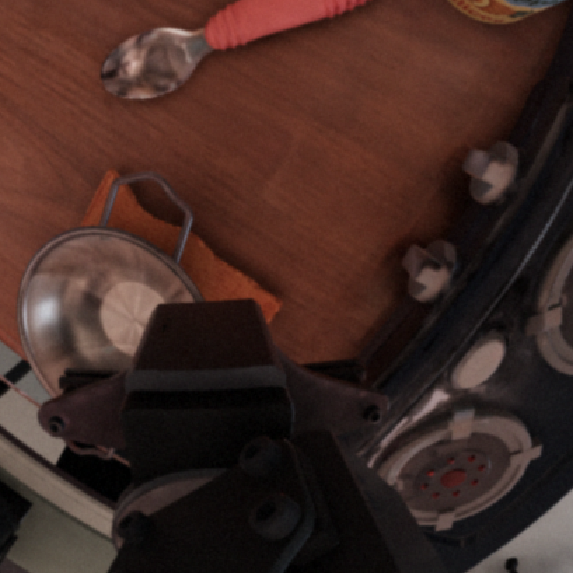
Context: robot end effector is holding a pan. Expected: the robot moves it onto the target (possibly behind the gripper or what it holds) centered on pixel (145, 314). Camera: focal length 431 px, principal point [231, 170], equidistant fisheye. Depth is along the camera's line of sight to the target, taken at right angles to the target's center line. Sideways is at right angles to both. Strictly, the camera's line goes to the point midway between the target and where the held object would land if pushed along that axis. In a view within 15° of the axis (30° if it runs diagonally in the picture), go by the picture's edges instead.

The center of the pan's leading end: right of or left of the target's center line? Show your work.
Leading end at [136, 320], target at [145, 314]
Gap along the axis ≈ 9.2 mm
Pushed straight on, it lands at [143, 312]
Its miss has a component of 3.1 px left
Scale that way ≈ 1.99 px/mm
Offset = 3.1 / 1.99 = 1.6 mm
Final answer: Left
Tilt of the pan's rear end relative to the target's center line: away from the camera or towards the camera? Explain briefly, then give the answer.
Leading end at [136, 320]
30 mm back along its center line: [106, 341]
If it were straight, that would be at [109, 350]
The difference has a component of 4.3 px towards the camera
At about 1.7 px/mm, that's 4.3 / 1.7 = 2.5 mm
Its rear end leans asin(2.5 / 30) = 5° that way, so its leading end points away from the camera
Final answer: Towards
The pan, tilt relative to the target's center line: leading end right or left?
Right
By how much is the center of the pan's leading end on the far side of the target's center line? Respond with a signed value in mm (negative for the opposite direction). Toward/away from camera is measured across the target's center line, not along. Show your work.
Leading end at [136, 320], target at [145, 314]
Gap along the axis ≈ 9.2 mm
Pushed straight on, it lands at [143, 312]
Its miss has a component of 0.3 px towards the camera
Scale that way ≈ 1.59 px/mm
Offset = 0.3 / 1.59 = 0.2 mm
Final answer: -0.2
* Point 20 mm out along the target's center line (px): [129, 332]
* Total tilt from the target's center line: 8°
